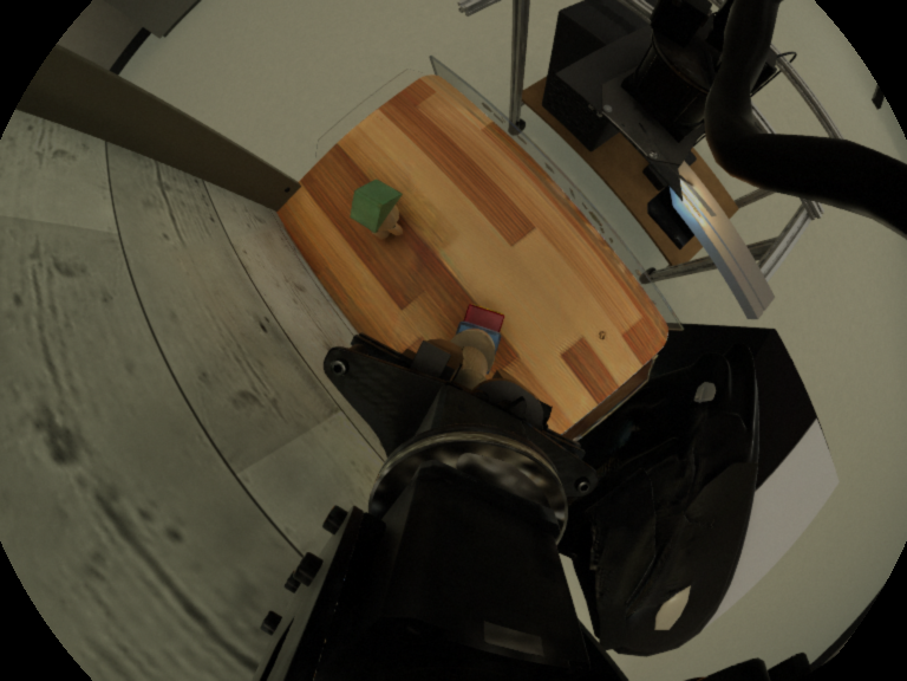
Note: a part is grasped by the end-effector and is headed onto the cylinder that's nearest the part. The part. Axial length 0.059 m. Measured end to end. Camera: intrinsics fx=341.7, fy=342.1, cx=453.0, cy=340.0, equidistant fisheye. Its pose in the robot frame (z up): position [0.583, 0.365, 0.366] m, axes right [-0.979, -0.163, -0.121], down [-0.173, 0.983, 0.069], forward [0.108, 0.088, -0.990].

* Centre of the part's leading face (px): (466, 366)
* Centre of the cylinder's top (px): (470, 354)
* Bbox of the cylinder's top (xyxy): [446, 329, 495, 378]
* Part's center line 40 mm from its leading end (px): (466, 384)
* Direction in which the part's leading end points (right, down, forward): [0.04, -0.14, 0.99]

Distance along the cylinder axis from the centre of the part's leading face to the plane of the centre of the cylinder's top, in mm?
Hard to tell when looking along the axis: roughly 0 to 8 mm. A look from the side would settle it.
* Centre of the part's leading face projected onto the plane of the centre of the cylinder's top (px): (467, 365)
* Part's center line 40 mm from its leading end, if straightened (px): (459, 378)

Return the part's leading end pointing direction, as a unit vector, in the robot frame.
[0.09, -0.06, -0.99]

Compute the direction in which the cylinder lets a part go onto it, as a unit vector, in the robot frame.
[0.00, 0.00, -1.00]

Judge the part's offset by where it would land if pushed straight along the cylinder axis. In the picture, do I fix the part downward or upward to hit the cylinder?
Fix it upward in the picture.

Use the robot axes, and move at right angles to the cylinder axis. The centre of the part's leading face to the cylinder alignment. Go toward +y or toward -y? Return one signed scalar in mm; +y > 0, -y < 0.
-7

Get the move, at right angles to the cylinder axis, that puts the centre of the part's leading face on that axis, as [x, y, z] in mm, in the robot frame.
[-0.8, -7.0, 0.0]

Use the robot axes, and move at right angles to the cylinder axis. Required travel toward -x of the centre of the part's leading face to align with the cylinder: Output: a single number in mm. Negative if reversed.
1

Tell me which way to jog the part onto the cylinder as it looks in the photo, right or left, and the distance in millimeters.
Right, 2 millimeters

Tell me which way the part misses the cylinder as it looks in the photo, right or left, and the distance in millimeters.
Left, 2 millimeters

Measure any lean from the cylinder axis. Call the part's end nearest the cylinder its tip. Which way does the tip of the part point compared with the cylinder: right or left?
Left

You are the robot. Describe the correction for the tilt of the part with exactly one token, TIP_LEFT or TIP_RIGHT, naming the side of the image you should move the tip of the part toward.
TIP_RIGHT

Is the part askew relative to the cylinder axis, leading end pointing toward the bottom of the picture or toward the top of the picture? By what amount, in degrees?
Up, 4°

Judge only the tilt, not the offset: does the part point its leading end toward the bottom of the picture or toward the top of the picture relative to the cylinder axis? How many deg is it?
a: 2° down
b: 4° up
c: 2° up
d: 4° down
b
